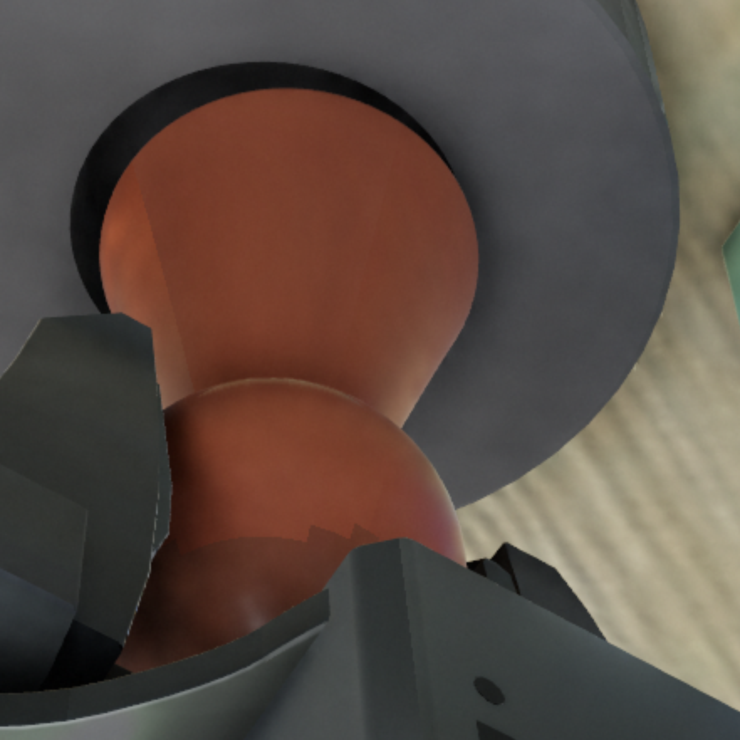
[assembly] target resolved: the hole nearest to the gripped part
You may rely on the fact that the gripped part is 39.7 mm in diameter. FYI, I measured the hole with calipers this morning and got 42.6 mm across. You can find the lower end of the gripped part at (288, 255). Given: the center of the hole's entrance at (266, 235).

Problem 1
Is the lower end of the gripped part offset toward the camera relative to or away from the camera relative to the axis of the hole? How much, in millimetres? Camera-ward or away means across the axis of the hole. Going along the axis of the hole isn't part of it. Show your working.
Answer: Leading end at (288, 255), hole at (266, 235)
Gap along the axis ≈ 4.2 mm
Pushed straight in, it lands at (289, 233)
Its miss has a component of 3.5 px toward the camera
Scale that way ≈ 7.78 px/mm
Offset = 3.5 / 7.78 = 0.4 mm
Final answer: toward, 0.4 mm

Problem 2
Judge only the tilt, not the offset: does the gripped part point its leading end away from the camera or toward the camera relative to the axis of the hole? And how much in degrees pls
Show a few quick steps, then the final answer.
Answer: Leading end at (288, 255)
50 mm back along its center line: (273, 527)
If it were straight, that would be at (270, 576)
The difference has a component of 47.3 px toward the camera
At about 8.86 px/mm, that's 47.3 / 8.86 = 5.3 mm
Its rear end leans asin(5.3 / 50) = 6° that way, so its leading end points away from the camera
Final answer: away, 6 degrees

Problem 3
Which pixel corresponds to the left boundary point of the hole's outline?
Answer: (69, 222)

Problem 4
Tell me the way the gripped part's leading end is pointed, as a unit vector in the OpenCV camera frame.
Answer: [0.08, -0.42, 0.90]

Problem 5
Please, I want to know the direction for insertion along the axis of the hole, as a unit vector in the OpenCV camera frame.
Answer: [0.08, -0.51, 0.85]

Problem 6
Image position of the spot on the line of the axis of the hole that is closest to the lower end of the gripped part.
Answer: (265, 257)
